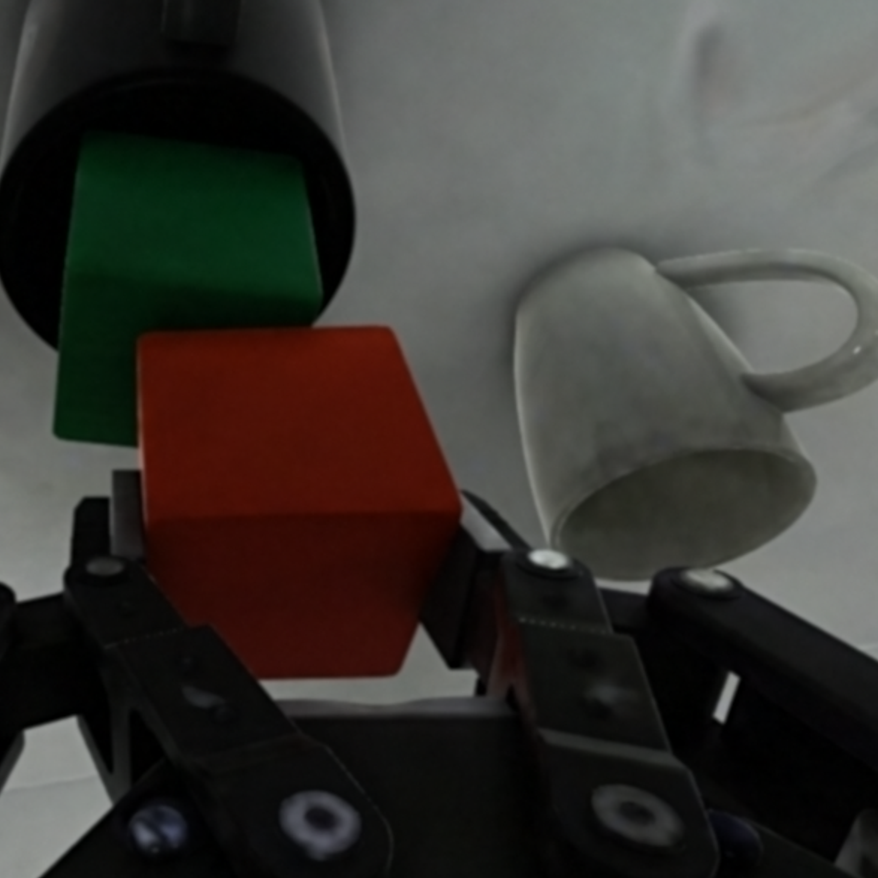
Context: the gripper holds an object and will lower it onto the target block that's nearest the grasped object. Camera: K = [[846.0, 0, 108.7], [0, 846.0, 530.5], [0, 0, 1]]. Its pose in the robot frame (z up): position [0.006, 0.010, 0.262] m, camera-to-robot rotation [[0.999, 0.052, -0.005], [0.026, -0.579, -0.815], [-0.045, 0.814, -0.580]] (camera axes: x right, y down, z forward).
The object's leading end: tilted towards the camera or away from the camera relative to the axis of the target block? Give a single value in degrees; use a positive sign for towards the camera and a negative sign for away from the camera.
-6
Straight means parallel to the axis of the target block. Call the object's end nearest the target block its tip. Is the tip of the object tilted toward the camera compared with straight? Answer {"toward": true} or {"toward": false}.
{"toward": false}
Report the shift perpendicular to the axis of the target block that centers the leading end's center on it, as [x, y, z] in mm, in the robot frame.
[-17.8, 7.7, 0.0]
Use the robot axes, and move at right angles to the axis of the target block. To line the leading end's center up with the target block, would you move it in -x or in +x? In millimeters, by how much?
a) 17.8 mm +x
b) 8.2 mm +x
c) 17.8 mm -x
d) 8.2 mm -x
c
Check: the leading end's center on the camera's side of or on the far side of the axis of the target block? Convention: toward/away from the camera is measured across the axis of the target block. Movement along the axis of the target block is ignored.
Far side
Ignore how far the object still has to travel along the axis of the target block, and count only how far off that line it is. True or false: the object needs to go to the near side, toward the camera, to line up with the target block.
True
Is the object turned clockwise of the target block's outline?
No.
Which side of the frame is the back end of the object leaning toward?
Right
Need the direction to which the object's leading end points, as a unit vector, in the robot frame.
[-0.05, -0.11, -0.99]
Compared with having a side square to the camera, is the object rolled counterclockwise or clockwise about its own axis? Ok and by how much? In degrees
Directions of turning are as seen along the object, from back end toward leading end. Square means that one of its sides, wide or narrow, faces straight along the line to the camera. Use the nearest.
13 degrees clockwise
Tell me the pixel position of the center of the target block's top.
(174, 378)
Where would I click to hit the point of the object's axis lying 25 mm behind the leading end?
(268, 506)
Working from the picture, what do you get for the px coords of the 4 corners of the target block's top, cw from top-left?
(64, 267), (326, 298), (259, 465), (50, 442)
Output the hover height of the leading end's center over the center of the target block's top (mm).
4.3
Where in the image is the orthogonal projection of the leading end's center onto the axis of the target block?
(174, 392)
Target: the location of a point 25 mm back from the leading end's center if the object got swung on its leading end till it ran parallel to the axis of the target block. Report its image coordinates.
(260, 515)
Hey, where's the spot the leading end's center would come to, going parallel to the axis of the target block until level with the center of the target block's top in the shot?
(252, 407)
